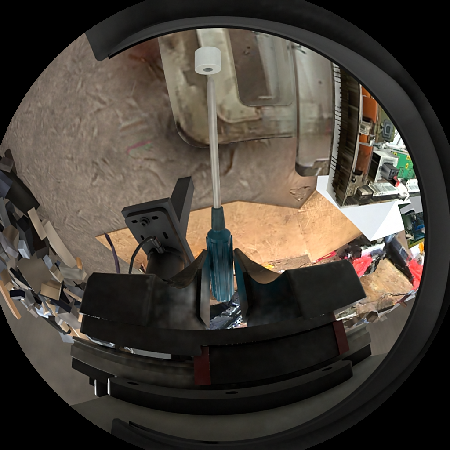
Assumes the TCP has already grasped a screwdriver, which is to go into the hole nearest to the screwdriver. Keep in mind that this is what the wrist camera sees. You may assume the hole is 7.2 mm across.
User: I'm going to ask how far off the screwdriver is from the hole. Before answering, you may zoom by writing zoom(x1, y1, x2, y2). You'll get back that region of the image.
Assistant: zoom(160, 30, 260, 130)
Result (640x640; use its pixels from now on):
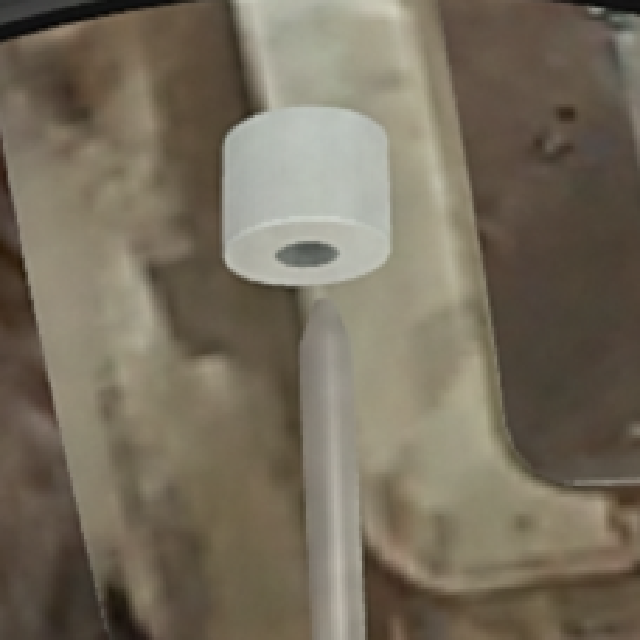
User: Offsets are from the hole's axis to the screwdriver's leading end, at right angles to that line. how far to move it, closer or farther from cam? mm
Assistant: farther, 9 mm
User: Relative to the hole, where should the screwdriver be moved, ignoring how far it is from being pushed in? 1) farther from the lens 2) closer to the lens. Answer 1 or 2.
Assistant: 1
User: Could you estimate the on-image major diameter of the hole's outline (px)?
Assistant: 65 px
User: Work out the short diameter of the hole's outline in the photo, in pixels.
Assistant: 25 px
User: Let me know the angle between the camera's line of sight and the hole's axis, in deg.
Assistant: 63.2°
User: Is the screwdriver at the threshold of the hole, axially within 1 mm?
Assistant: no
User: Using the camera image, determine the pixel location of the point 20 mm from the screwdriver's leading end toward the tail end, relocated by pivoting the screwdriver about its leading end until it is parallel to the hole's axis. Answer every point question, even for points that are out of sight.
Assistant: (328, 462)
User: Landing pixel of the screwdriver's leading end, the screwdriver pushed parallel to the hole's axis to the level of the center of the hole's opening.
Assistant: (322, 222)
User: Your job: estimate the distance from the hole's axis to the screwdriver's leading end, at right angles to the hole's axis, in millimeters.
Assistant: 9 mm
